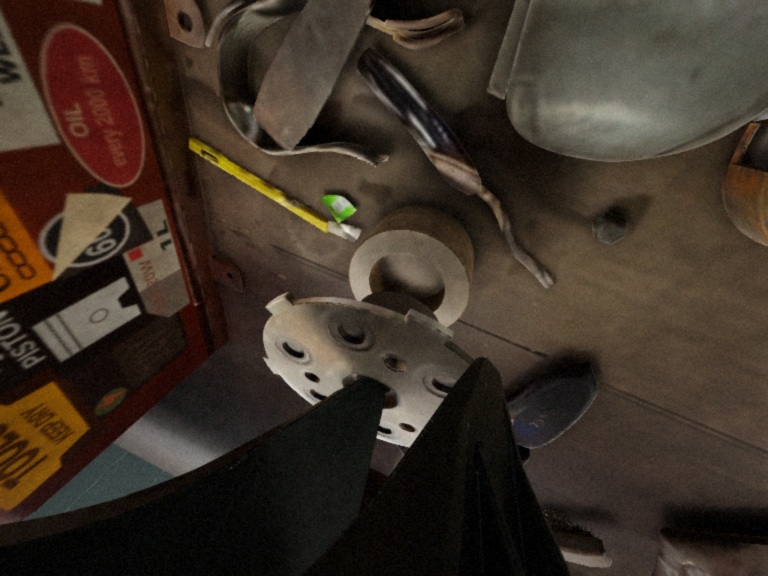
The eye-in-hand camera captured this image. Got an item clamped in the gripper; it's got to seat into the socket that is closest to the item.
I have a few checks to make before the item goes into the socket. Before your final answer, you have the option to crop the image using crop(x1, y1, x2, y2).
crop(290, 200, 530, 440)
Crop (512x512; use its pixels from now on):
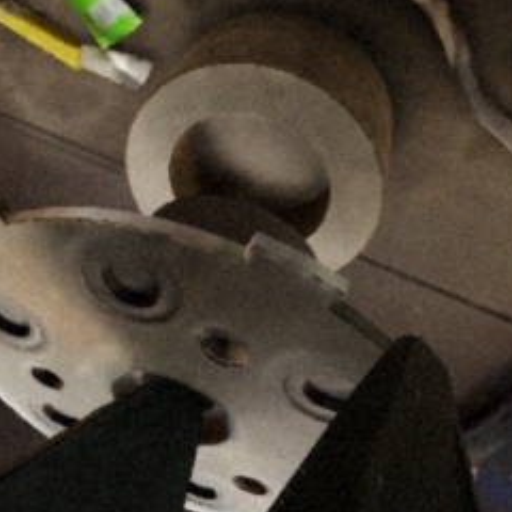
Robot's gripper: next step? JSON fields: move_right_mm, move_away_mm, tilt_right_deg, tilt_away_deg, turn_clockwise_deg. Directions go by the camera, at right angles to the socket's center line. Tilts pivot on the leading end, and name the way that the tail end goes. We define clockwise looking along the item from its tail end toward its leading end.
{"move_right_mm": -4.0, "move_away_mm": 3.2, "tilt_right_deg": -1, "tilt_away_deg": -7, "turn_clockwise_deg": 0}
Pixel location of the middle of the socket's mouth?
(246, 187)
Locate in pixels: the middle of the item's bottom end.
(229, 263)
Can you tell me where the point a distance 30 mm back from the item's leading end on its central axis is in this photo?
(190, 360)
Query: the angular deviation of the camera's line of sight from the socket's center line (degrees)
36°
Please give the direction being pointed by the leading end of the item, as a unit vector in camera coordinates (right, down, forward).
[0.33, -0.63, 0.70]
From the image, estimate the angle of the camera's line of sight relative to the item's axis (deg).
51°
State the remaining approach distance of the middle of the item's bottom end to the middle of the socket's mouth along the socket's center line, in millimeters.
38 mm
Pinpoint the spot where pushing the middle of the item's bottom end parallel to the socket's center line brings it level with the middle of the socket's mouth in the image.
(261, 184)
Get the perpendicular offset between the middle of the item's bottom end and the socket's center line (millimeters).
5 mm
